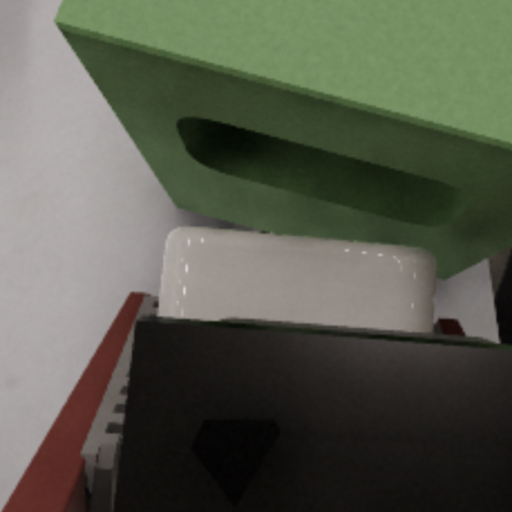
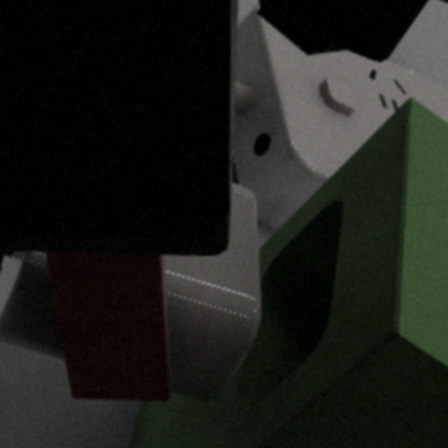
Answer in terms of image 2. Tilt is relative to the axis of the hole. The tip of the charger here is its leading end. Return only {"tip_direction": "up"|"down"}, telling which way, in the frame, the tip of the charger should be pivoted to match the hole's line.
{"tip_direction": "down"}
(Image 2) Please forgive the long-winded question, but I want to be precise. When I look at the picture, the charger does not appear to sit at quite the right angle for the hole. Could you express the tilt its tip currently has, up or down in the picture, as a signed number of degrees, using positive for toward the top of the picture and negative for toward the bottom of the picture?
+15°
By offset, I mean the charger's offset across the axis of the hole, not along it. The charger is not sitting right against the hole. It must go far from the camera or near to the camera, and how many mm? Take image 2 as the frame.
Near to the camera, by 3.9 mm.
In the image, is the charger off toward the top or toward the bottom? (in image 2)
Bottom
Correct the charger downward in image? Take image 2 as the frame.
No
